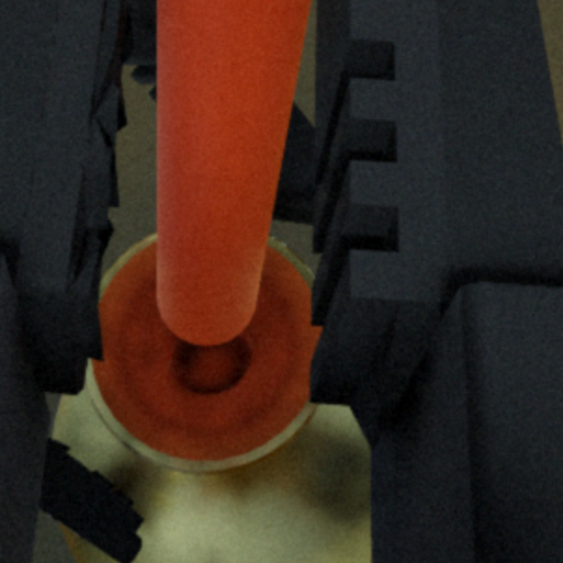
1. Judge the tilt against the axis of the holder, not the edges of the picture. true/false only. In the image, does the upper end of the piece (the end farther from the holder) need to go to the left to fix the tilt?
true
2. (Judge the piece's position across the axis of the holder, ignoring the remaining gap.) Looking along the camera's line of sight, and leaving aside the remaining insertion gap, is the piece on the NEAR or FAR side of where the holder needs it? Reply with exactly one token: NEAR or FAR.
NEAR
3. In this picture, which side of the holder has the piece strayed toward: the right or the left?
It has strayed toward the right.
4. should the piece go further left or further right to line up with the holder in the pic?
further left
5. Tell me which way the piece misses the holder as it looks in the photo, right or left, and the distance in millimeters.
Right, 1 millimeter
